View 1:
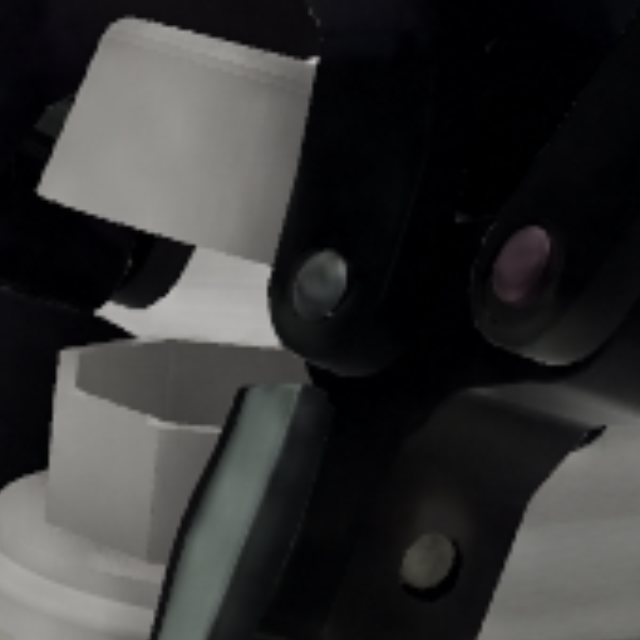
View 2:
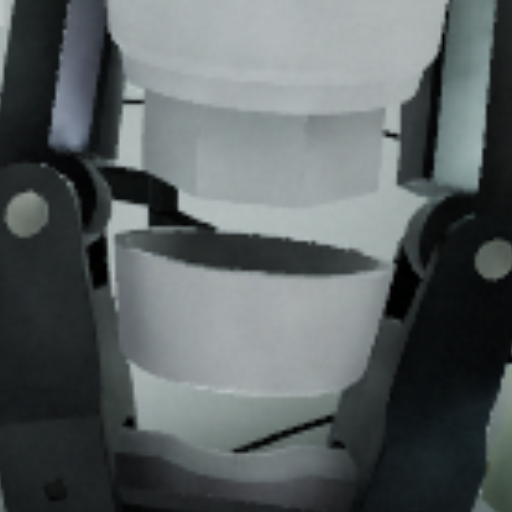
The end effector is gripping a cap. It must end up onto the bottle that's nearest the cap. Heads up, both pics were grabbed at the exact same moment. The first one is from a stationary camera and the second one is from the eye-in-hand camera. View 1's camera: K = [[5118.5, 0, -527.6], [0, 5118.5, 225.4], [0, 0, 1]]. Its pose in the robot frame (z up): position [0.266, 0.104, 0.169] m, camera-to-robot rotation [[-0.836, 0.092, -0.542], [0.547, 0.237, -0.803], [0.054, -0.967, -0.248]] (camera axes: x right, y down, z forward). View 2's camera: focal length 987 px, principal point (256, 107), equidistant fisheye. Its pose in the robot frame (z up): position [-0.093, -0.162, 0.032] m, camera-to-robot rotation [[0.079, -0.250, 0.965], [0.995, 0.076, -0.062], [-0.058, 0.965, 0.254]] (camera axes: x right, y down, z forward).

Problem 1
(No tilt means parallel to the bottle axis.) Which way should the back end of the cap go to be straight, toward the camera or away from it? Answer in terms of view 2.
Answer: Away from the camera, by 15°.

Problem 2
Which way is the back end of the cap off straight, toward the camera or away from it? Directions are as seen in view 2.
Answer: Toward the camera, by 15°.

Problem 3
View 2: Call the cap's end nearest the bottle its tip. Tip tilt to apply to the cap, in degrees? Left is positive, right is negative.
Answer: +2°

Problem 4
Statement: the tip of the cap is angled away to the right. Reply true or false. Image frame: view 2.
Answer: true

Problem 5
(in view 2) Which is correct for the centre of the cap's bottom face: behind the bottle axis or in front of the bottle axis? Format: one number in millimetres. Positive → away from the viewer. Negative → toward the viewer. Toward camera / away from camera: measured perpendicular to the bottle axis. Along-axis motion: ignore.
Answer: -1.6

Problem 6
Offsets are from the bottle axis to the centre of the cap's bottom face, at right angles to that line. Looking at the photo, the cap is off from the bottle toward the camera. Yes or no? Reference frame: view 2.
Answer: Yes
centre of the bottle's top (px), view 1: (234, 385)
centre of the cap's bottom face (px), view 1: (259, 251)
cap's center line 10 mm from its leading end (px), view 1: (295, 120)
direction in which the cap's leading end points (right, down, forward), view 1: [-0.25, 0.96, 0.08]
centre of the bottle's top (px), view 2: (264, 165)
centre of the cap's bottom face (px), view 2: (253, 250)
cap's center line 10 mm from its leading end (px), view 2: (245, 334)
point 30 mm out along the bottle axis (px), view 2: (249, 391)
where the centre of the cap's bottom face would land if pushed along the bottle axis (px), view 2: (258, 169)
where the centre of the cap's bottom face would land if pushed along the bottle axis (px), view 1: (246, 381)

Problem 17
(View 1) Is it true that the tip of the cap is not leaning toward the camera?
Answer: No

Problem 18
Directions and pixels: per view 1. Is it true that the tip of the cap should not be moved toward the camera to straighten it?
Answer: Yes
